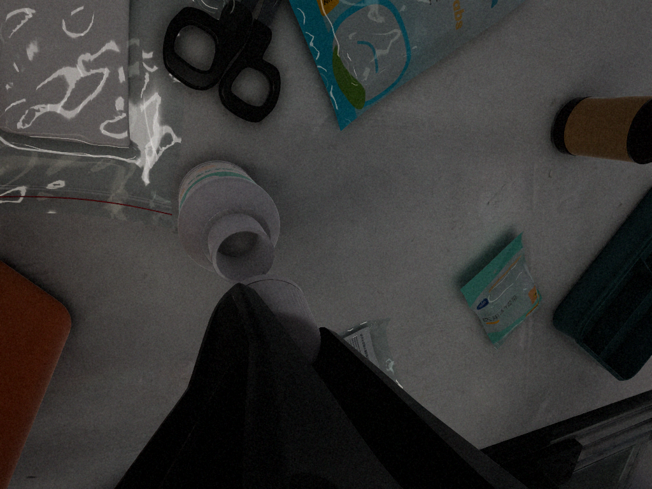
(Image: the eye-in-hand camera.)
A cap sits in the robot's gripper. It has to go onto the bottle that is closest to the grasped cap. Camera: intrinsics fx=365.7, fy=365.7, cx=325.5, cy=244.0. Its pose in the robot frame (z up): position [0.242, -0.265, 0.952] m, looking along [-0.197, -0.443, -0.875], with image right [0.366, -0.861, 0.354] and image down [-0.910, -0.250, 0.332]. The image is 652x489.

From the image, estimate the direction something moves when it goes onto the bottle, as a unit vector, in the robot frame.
[0.00, 0.00, -1.00]
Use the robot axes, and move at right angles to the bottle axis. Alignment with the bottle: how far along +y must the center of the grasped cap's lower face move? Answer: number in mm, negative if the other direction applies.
6.2
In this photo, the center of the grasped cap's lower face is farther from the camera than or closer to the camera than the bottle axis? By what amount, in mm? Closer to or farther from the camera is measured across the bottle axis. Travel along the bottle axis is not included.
farther, 11.1 mm
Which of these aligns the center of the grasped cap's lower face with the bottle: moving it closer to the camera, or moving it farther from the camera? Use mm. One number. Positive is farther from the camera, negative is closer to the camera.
-11.1
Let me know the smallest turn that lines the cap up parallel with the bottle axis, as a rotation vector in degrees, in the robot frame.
[0, 6, 0]
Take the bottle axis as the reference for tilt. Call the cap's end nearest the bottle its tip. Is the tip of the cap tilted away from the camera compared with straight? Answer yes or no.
no
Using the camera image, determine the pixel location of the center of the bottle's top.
[244, 256]
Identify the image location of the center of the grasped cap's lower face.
[263, 311]
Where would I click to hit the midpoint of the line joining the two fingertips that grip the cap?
[299, 304]
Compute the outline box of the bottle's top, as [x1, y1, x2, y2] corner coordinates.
[211, 226, 274, 285]
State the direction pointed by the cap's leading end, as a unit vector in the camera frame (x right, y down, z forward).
[-0.31, -0.43, 0.85]
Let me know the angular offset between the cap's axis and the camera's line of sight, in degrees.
36.9 deg
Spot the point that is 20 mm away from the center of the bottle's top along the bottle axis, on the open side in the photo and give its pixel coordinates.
[253, 279]
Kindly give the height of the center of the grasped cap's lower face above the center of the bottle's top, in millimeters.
22.1 mm
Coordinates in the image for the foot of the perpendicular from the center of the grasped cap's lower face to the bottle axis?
[255, 282]
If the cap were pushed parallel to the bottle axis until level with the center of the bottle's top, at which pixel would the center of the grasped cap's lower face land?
[251, 282]
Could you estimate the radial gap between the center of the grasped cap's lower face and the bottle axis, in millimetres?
11.1 mm
